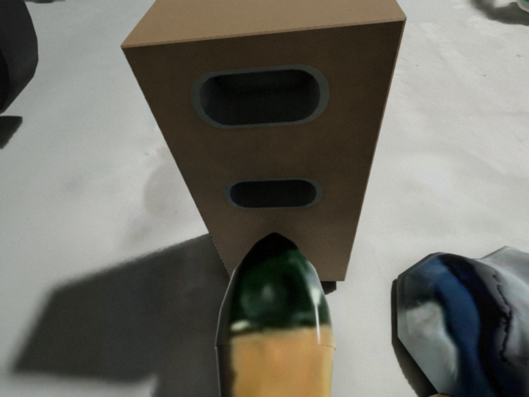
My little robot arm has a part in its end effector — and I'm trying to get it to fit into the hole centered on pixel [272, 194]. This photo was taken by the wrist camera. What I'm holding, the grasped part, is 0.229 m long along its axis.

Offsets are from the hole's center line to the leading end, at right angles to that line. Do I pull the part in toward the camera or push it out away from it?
Pull it in toward the camera, 19.9 mm.
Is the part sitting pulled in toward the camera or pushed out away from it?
Pushed out away from the camera, 19.9 mm.
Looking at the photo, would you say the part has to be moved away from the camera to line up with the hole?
No
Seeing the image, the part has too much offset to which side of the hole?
The right
